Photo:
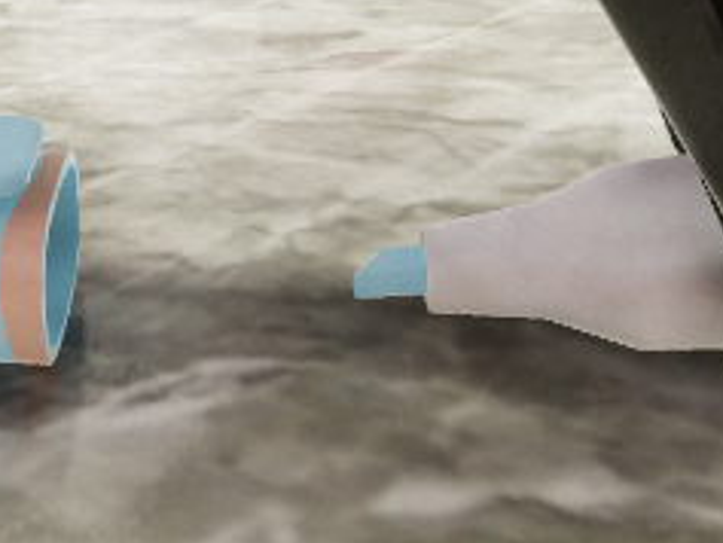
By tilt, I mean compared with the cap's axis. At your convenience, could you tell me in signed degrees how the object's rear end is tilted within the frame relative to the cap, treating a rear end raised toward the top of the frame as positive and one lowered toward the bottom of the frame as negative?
+7°

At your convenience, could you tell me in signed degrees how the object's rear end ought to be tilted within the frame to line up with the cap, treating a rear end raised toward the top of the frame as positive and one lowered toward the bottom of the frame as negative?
-7°

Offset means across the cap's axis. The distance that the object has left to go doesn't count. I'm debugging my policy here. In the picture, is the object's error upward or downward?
Downward

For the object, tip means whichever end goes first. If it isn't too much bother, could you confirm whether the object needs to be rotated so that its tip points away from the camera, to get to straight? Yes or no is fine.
No

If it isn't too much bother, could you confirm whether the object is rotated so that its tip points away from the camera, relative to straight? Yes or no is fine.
Yes
